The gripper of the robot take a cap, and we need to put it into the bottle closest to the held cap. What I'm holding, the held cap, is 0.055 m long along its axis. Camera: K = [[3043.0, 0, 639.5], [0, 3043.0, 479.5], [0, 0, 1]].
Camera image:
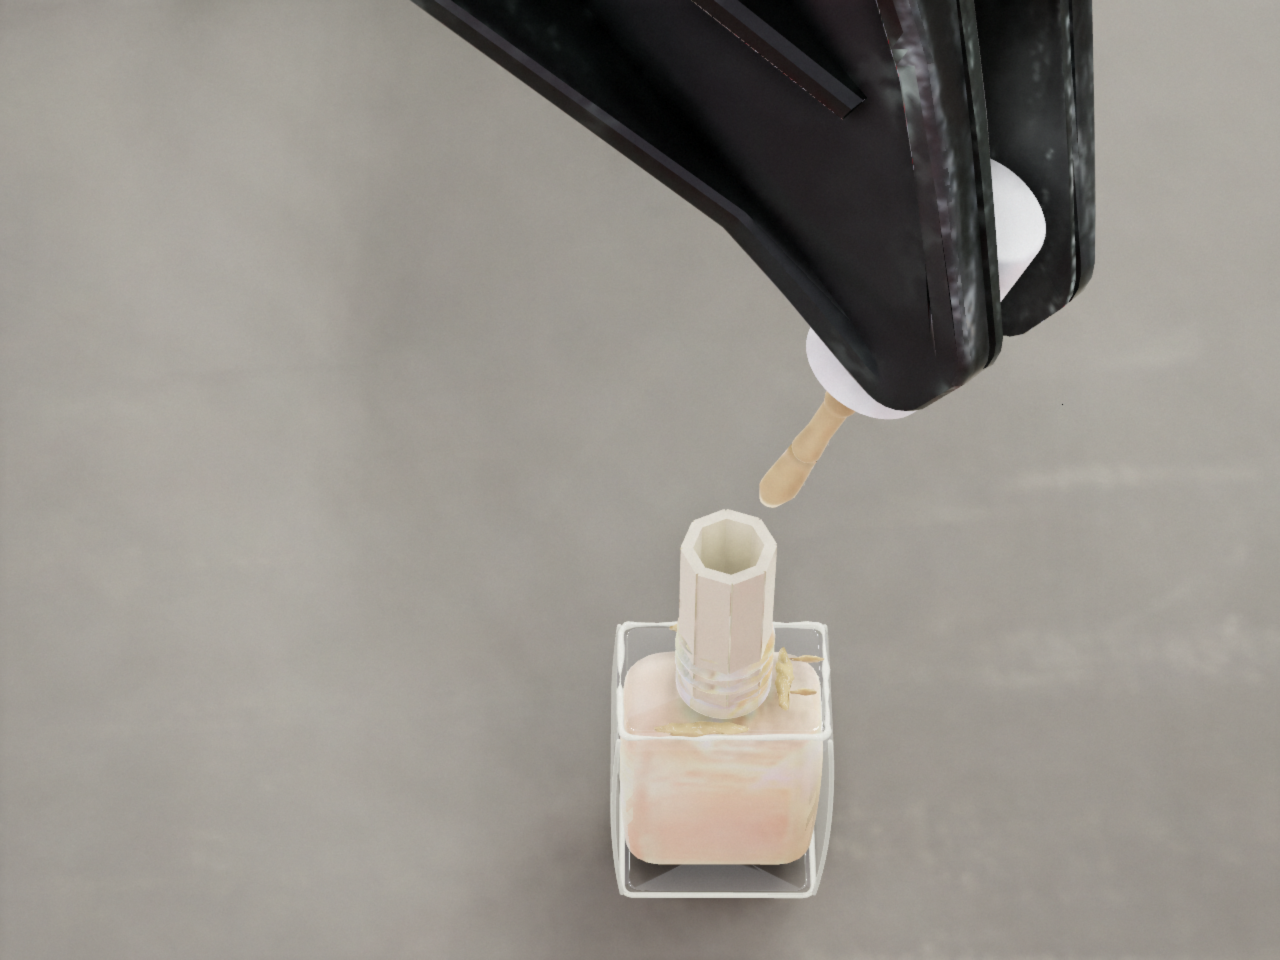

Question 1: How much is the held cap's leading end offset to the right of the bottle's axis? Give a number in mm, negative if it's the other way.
4
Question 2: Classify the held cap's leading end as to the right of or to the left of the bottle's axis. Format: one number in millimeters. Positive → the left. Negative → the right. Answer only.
-4
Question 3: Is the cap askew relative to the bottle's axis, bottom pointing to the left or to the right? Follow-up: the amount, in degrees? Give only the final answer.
21.6 degrees left
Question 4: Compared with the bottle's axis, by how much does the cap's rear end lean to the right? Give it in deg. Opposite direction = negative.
21.6
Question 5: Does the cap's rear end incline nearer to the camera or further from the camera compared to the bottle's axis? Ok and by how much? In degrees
0.9 degrees nearer
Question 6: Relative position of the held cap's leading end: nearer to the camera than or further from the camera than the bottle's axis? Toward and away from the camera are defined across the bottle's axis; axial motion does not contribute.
further
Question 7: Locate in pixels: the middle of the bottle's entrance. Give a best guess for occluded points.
x=728, y=546
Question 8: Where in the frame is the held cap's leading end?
x=769, y=501
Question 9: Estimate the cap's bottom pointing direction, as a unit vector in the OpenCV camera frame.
[-0.37, 0.56, 0.74]
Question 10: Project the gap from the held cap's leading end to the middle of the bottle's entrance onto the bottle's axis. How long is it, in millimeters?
4 mm
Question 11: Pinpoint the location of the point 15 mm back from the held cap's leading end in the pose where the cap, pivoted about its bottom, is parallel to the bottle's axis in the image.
x=773, y=417
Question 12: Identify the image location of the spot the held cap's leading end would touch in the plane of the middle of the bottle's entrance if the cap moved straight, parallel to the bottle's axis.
x=767, y=522
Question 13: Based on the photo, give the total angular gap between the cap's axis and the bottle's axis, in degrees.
21.6
